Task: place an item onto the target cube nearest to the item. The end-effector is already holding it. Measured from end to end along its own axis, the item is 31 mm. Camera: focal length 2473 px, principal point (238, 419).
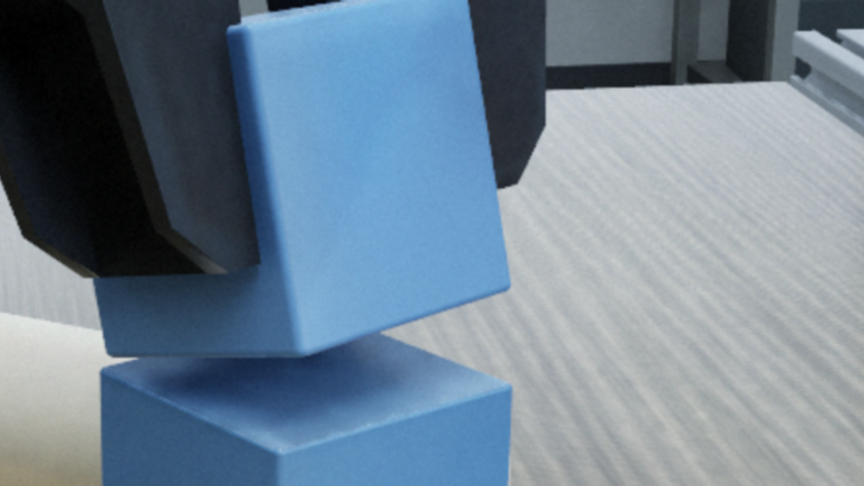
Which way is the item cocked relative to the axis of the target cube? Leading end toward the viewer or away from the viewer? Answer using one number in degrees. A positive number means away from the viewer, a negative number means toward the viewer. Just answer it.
-10

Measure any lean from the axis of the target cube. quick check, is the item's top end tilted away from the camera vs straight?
yes

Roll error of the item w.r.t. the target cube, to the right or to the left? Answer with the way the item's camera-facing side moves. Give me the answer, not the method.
right

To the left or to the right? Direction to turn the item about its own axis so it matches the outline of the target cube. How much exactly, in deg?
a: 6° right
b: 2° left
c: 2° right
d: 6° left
d

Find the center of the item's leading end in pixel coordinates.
(308, 324)

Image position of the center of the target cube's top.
(304, 373)

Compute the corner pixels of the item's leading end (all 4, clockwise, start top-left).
(102, 359), (313, 295), (516, 289), (303, 358)

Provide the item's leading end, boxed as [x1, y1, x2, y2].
[102, 289, 516, 359]

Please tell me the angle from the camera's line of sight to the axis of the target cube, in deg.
71°

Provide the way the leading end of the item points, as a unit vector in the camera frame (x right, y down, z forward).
[0.17, 0.97, 0.17]

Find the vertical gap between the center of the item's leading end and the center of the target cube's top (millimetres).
5.1 mm

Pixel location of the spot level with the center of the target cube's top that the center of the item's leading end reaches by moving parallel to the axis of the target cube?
(308, 372)

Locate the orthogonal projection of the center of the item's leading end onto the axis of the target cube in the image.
(304, 325)

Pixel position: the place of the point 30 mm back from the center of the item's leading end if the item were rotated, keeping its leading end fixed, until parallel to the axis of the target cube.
(308, 28)

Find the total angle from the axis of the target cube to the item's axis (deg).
14°
